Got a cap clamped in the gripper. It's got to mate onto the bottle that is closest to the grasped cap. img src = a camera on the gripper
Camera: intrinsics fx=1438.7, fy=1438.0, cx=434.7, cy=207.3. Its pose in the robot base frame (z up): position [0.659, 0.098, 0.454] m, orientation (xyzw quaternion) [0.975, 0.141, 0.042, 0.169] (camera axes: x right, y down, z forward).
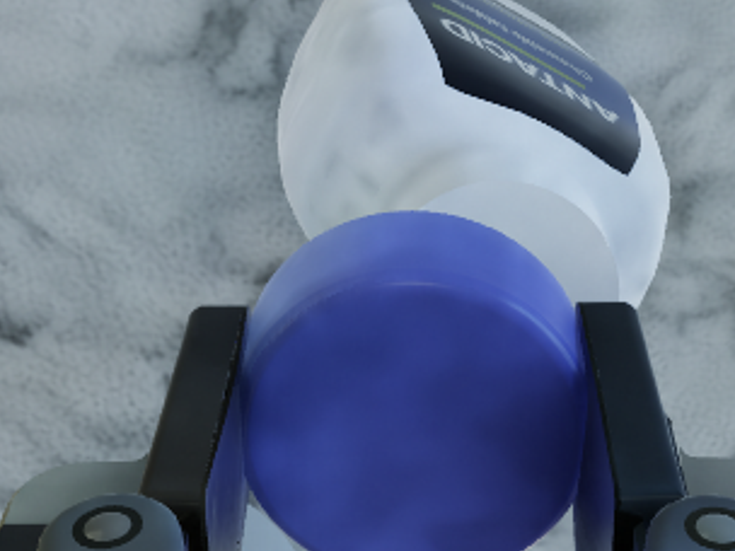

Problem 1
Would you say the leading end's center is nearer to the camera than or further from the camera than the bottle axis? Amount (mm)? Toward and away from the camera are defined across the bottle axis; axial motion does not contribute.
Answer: 11 mm nearer

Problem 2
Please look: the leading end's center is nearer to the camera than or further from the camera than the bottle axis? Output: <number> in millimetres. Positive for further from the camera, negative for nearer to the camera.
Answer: -11

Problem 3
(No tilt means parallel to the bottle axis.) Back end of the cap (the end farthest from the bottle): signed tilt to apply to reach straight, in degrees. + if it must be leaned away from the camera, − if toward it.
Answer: -4°

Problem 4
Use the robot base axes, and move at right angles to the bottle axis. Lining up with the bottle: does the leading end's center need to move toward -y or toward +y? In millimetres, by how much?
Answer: 5 mm -y

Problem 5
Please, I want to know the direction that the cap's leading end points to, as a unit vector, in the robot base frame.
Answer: [0.01, 0.07, -1.00]

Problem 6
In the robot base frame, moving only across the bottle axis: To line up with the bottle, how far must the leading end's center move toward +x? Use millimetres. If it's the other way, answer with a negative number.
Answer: 15

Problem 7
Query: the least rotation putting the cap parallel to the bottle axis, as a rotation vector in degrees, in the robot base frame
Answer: [-4, 0, 0]

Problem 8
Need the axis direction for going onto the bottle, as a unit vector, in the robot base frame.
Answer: [0.00, 0.00, -1.00]

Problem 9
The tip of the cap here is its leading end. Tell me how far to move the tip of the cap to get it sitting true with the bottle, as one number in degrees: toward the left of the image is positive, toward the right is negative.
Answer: 2°

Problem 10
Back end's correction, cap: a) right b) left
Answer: a

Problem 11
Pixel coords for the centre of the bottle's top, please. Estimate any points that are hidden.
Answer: (498, 297)

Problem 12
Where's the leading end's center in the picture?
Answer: (415, 366)

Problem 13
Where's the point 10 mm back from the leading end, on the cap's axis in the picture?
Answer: (414, 413)

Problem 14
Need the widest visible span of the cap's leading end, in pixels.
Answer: 340

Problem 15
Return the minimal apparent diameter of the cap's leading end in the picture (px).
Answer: 299

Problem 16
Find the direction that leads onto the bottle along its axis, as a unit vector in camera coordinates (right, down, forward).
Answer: [-0.04, -0.34, 0.94]

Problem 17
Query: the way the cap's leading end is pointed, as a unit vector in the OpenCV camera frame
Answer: [-0.01, -0.40, 0.92]

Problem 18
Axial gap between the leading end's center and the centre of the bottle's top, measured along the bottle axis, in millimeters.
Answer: 41 mm

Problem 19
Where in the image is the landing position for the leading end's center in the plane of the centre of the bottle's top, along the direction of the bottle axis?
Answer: (409, 239)

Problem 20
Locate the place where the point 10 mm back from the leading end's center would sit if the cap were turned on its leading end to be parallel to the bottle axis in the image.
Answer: (417, 407)
